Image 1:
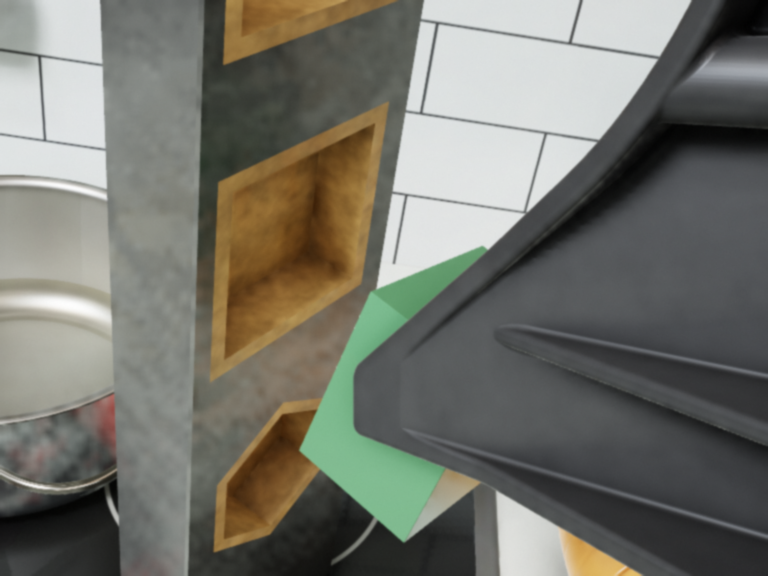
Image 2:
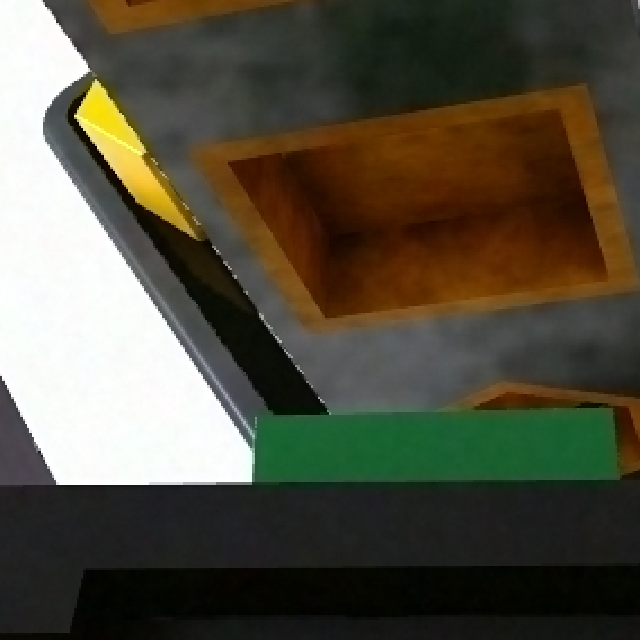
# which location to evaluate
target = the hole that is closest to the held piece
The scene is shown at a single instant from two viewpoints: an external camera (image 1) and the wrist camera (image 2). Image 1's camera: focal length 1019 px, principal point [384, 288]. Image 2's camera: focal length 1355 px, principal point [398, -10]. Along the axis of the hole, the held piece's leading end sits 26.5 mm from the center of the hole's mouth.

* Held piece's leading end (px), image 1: [393, 344]
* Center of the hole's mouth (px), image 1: [300, 240]
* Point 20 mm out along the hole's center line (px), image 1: [379, 287]
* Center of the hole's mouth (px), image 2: [430, 224]
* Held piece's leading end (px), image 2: [437, 461]
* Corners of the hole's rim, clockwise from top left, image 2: [226, 161], [558, 108], [610, 280], [325, 318]
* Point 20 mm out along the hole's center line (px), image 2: [432, 373]
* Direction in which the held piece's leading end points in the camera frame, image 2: [-0.01, -0.82, 0.57]
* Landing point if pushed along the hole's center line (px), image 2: [433, 263]
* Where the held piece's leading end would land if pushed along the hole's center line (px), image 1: [290, 280]
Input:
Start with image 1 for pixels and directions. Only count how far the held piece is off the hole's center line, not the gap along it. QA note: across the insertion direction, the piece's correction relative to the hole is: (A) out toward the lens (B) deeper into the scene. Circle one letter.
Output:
A
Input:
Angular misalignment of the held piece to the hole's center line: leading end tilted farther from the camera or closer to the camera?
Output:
Closer
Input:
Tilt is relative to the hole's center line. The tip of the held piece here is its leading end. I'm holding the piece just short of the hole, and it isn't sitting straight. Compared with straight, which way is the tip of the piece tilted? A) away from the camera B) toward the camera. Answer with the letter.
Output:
B
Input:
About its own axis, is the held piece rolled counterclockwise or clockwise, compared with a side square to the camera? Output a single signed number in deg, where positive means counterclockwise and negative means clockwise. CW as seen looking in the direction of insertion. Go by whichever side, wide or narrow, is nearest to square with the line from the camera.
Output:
34
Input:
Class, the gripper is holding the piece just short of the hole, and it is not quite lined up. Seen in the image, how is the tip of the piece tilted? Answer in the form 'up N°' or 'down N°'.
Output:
up 6°
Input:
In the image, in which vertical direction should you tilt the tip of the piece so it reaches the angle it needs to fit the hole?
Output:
Down
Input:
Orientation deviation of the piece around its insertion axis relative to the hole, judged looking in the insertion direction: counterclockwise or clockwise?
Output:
clockwise
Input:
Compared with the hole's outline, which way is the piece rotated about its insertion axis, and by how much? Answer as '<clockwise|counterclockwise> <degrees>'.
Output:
clockwise 12
